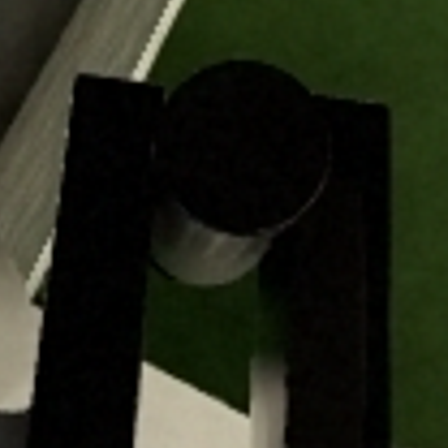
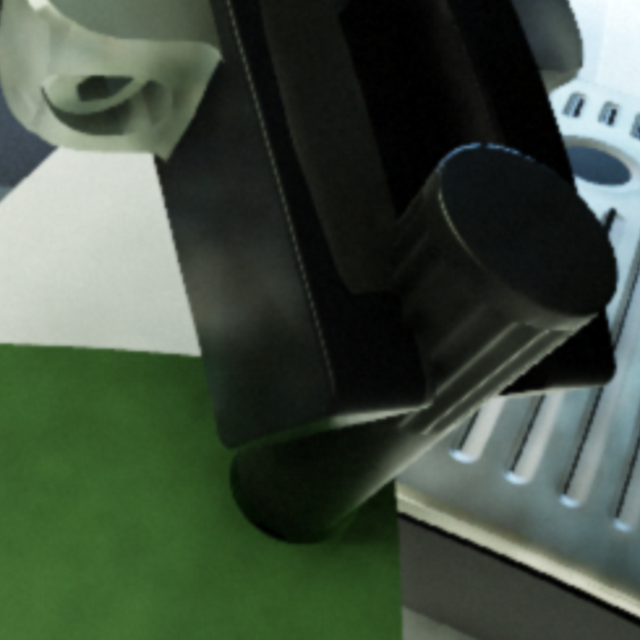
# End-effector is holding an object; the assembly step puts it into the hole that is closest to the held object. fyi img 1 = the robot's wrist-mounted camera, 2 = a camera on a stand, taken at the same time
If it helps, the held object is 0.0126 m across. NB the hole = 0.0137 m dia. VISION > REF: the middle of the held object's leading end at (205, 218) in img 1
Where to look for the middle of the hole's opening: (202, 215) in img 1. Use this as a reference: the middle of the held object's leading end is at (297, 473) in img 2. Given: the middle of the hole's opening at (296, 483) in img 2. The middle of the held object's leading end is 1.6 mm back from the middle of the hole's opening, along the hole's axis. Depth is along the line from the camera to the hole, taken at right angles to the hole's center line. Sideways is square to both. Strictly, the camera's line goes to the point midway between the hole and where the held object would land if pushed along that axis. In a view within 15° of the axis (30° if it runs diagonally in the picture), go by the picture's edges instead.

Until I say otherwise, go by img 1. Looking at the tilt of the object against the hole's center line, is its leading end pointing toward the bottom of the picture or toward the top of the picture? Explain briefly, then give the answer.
Leading end at (205, 218)
30 mm back along its center line: (230, 171)
If it were straight, that would be at (250, 218)
The difference has a component of 46.6 px toward the top of the picture
At about 13.03 px/mm, that's 46.6 / 13.03 = 3.6 mm
Its tail end leans asin(3.6 / 30) = 7° that way, so its leading end points toward the bottom of the picture
So: Down
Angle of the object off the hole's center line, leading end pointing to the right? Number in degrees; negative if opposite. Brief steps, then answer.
Leading end at (205, 218)
30 mm back along its center line: (230, 171)
If it were straight, that would be at (250, 218)
The difference has a component of 19.3 px to the left
At about 12.83 px/mm, that's 19.3 / 12.83 = 1.5 mm
Its tail end leans asin(1.5 / 30) = 3° that way, so its leading end points to the right
So: 3
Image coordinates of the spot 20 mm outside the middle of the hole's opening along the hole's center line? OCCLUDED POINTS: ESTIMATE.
(229, 214)
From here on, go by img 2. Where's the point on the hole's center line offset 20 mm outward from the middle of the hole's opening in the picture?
(353, 375)
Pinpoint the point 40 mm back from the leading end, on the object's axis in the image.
(516, 241)
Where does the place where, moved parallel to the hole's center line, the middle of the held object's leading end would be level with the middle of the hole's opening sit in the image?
(294, 480)
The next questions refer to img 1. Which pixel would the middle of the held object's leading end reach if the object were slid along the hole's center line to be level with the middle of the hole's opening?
(203, 218)
